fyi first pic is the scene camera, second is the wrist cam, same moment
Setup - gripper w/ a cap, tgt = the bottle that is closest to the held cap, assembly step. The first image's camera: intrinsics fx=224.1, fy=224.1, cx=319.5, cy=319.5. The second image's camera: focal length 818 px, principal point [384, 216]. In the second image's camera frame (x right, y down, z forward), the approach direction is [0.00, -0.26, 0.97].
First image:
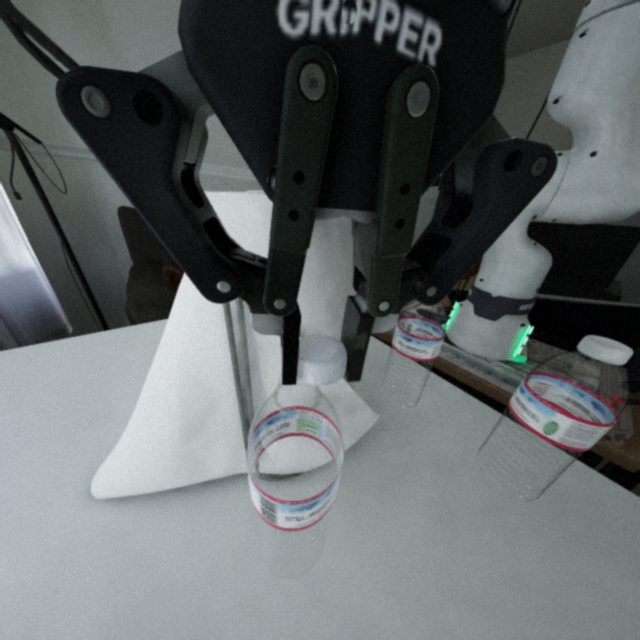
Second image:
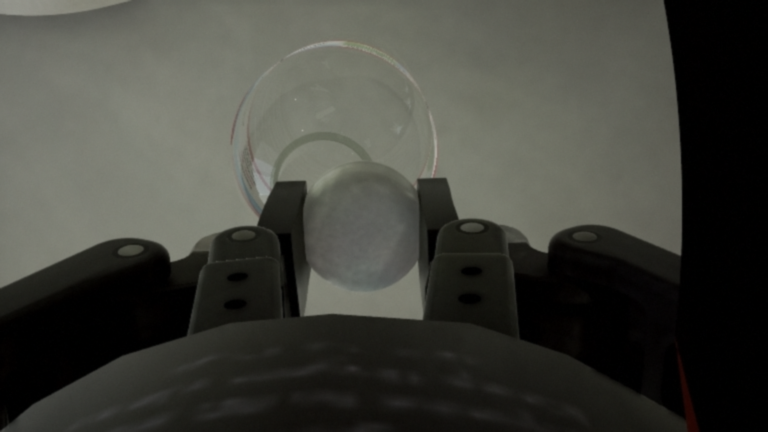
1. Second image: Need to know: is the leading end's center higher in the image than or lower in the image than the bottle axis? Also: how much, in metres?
lower, 0.0029 m
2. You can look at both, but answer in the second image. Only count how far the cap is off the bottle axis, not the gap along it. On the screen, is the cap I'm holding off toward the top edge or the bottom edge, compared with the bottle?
bottom
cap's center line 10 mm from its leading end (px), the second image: [361, 233]
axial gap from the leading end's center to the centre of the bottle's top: 0.0118 m
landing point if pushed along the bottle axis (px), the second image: [363, 207]
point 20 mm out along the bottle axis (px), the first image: [299, 350]
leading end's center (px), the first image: [318, 366]
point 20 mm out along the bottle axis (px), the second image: [315, 217]
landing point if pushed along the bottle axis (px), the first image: [317, 383]
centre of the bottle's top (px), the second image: [321, 195]
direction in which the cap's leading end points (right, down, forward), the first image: [-0.07, 0.88, 0.48]
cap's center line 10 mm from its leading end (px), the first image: [320, 350]
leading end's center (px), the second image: [363, 220]
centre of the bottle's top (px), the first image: [298, 380]
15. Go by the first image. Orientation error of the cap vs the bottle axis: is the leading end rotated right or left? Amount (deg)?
0°
